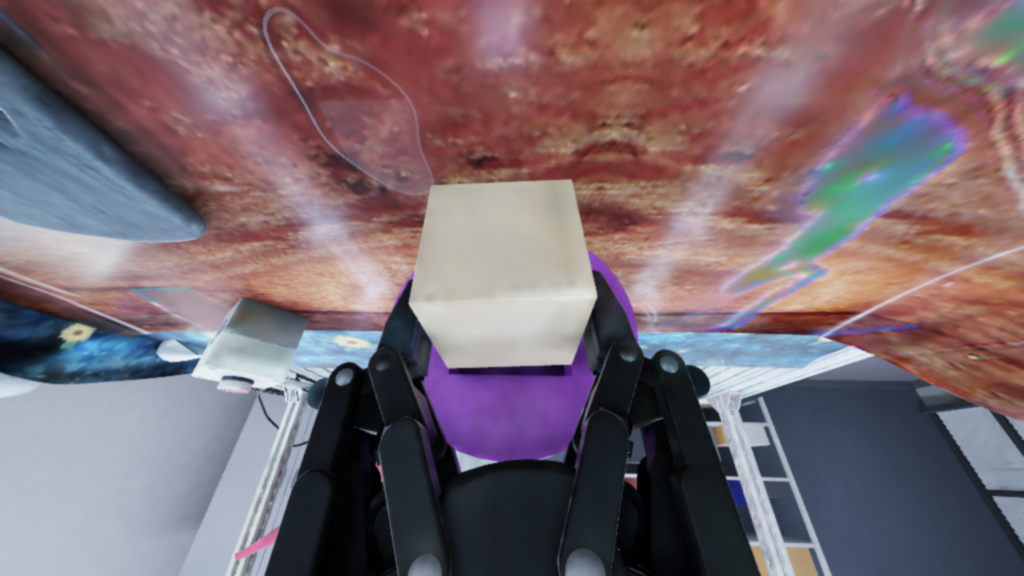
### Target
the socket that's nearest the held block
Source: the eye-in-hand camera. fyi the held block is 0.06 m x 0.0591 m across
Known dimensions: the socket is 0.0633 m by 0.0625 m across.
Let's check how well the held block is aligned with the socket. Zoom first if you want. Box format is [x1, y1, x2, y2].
[390, 160, 630, 400]
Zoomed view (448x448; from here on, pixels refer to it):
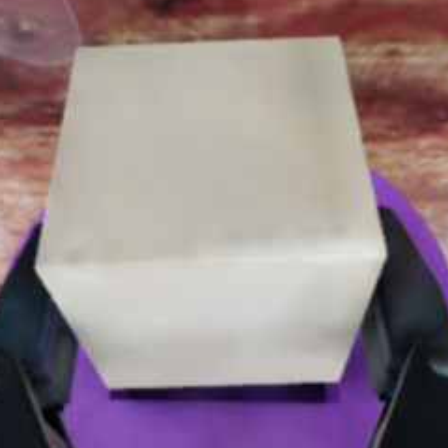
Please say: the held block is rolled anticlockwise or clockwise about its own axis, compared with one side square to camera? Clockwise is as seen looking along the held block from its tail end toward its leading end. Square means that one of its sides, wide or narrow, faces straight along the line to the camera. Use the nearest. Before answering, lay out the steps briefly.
Across its leading end, its midline runs from (116, 289) to (325, 282)
Square to the camera, that would run from (116, 294) to (324, 277)
So it's rolled about 3° clockwise
Answer: Clockwise
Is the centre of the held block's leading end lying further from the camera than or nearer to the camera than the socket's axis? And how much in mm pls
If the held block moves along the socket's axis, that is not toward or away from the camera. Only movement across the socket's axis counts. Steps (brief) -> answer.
Leading end at (220, 285), socket at (225, 297)
Gap along the axis ≈ 9.0 mm
Pushed straight in, it lands at (221, 299)
Its miss has a component of 1.7 px nearer to the camera
Scale that way ≈ 3.04 px/mm
Offset = 1.7 / 3.04 = 0.6 mm
Answer: 0.6 mm nearer
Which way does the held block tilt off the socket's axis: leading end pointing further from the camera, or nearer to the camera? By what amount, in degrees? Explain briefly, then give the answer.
If it were straight, the held block would be seen about 26° from end-on
It's seen about 30° from end-on
Its tail end leans 30 - 26 = 4° further from the camera, so its leading end points nearer to the camera
Answer: 4 degrees nearer
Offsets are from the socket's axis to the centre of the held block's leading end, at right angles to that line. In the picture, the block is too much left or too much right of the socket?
Too much left
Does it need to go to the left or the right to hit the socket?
right
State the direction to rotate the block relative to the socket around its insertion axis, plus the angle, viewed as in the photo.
clockwise, 3°
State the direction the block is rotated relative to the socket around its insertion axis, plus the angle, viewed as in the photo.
counterclockwise, 3°
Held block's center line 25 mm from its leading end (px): (216, 236)
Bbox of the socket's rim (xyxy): [107, 210, 340, 403]
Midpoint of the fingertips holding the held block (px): (216, 215)
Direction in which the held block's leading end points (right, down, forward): [0.03, 0.56, 0.83]
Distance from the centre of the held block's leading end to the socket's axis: 1.4 mm
